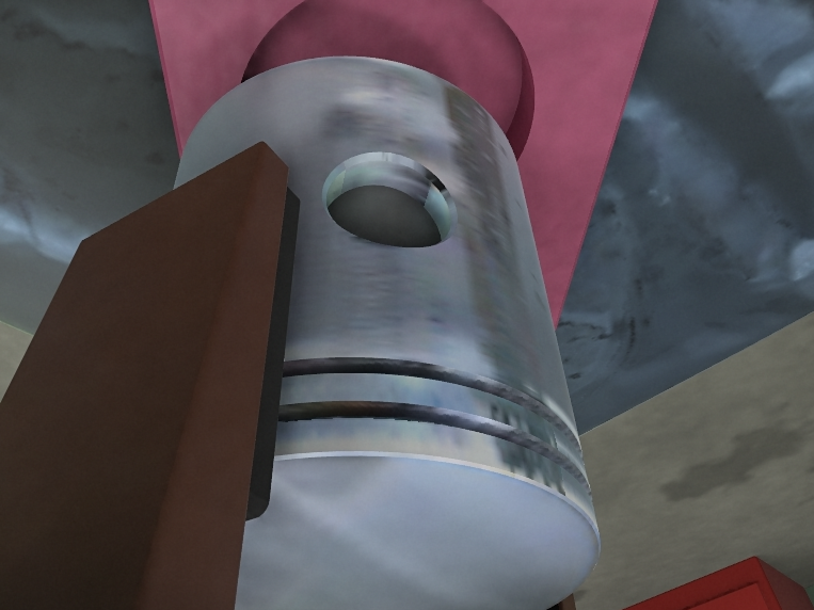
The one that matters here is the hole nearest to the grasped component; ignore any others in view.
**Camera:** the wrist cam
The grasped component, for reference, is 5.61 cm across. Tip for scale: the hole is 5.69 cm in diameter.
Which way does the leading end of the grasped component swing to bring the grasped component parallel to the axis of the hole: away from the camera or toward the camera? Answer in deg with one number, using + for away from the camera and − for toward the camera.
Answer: 1.9
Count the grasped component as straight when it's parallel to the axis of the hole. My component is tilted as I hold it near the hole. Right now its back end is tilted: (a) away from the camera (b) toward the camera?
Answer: a
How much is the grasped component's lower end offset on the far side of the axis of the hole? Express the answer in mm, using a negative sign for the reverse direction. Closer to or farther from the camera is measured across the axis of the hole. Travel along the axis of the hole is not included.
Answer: -1.6
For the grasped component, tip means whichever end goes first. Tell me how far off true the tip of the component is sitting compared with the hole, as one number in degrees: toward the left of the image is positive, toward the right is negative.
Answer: -5.1°
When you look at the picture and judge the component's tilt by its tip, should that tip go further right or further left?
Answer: The tip should go further left.
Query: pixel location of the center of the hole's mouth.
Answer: [388, 125]
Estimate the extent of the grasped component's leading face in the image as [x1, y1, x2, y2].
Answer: [178, 57, 520, 316]
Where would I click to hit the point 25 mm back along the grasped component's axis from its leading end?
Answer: [351, 325]
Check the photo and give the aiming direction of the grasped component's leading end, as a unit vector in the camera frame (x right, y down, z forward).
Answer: [-0.05, -0.76, 0.65]
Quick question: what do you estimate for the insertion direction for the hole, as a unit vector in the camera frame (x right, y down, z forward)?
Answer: [-0.13, -0.72, 0.68]
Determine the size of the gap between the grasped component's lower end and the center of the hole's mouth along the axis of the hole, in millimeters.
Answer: 25.1
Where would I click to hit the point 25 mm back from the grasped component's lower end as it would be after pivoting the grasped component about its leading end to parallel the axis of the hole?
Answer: [365, 319]
